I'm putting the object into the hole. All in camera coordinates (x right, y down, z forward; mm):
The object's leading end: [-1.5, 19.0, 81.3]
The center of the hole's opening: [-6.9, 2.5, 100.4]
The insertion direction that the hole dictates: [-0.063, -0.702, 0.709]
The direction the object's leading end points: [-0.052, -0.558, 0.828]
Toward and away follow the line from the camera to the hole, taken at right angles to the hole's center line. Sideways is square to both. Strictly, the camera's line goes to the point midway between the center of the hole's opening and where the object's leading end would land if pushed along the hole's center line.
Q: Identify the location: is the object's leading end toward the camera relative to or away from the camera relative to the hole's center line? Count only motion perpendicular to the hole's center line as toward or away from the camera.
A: Toward
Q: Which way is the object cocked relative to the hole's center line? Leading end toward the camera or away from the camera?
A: Away
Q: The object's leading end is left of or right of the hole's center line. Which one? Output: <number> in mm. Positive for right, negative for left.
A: 3.8
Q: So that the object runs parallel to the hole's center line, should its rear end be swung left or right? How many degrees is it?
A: Right, 1°
